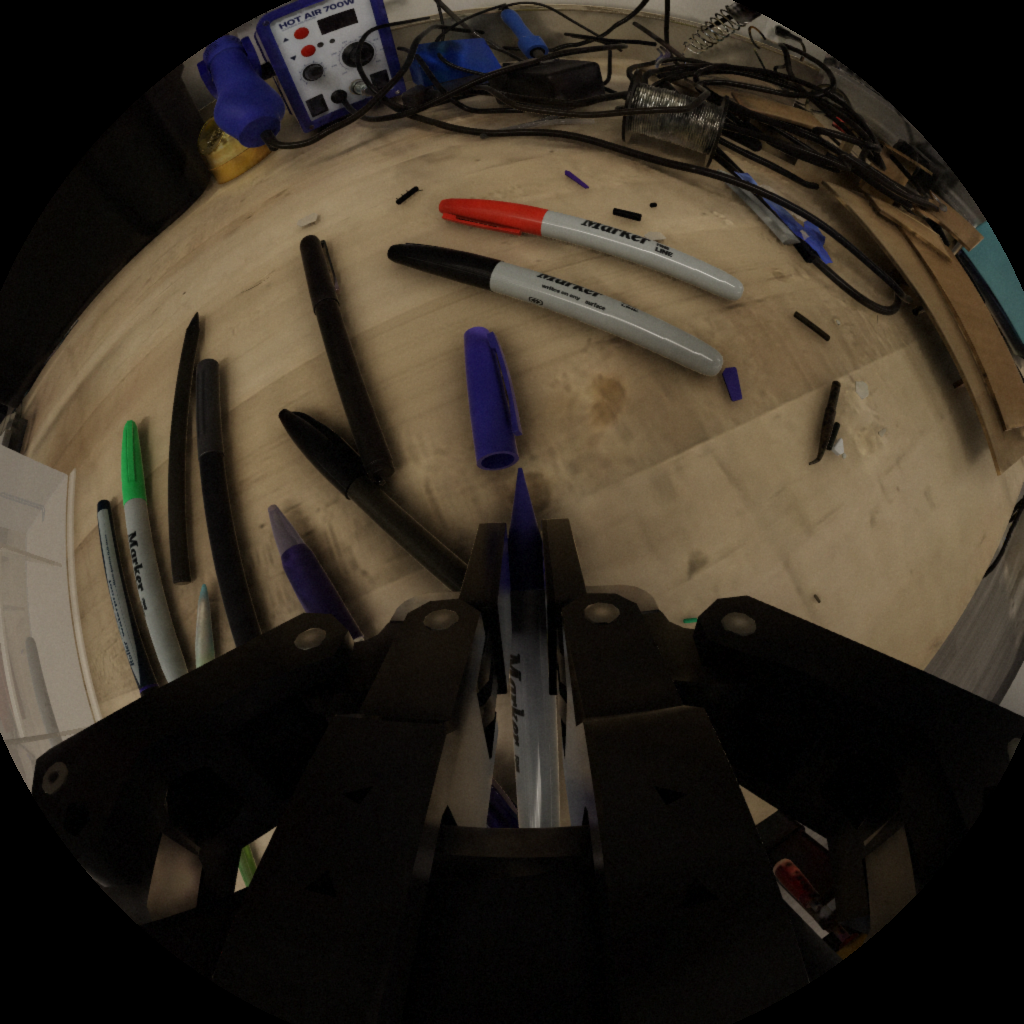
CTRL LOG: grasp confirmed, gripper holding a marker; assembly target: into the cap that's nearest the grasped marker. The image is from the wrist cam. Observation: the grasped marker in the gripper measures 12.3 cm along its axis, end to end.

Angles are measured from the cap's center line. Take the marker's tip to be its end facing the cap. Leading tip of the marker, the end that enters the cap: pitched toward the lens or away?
Toward the lens

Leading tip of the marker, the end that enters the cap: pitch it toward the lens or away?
Away

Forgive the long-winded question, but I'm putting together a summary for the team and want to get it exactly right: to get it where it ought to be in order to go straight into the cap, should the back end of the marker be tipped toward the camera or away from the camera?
Toward

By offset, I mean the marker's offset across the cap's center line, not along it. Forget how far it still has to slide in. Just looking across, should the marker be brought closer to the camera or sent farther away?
farther away

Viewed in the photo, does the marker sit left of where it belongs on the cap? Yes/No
No

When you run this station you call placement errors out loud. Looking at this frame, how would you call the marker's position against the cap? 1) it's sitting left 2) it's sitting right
2

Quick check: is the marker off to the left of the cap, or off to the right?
It's off to the right.

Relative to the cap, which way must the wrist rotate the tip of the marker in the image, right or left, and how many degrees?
Left, 7 degrees

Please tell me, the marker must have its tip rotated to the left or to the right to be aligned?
To the left.
